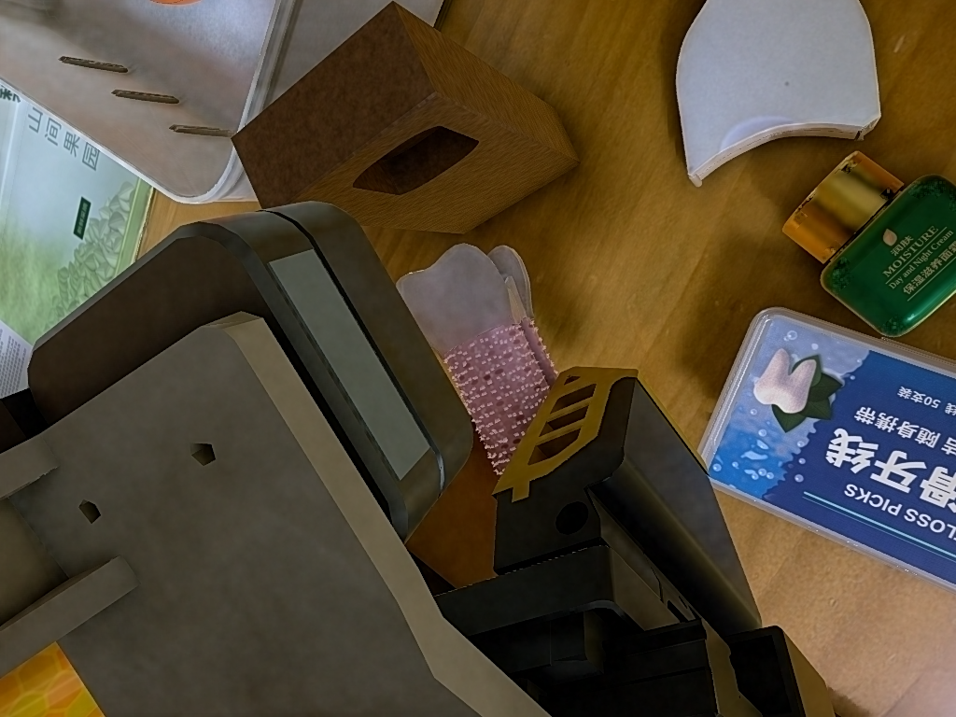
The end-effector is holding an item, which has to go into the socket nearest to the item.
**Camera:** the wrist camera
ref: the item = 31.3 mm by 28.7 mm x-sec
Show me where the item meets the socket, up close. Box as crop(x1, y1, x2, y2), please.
crop(210, 60, 660, 510)
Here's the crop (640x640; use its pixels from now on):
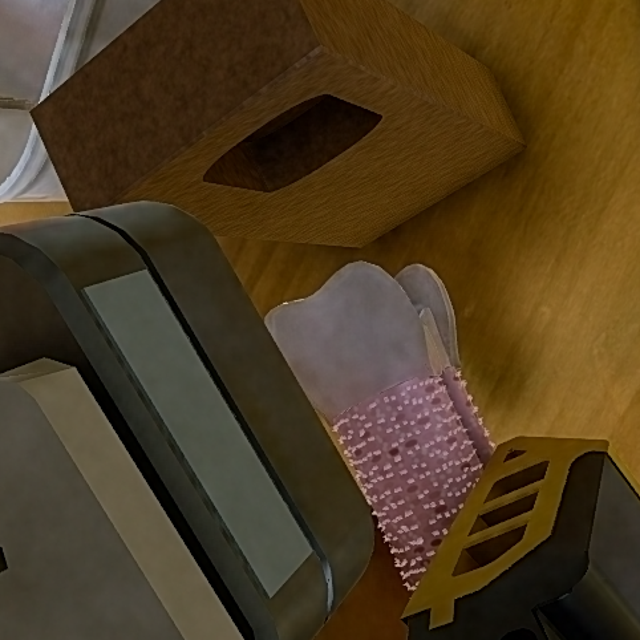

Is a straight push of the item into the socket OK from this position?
No. Move the item 2 mm to the right and 2 mm nearer to the camera. Then push it straight in.

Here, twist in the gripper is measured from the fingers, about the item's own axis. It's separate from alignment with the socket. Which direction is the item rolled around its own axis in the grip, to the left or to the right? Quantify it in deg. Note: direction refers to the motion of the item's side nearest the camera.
1° right
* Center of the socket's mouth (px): [294, 147]
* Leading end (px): [344, 285]
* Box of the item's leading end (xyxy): [256, 254, 423, 315]
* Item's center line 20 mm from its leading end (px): [389, 380]
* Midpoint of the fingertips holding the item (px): [455, 484]
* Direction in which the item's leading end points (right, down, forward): [-0.42, -0.91, 0.05]
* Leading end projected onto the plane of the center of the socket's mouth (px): [285, 156]
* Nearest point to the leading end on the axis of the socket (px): [355, 278]
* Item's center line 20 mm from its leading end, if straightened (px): [388, 381]
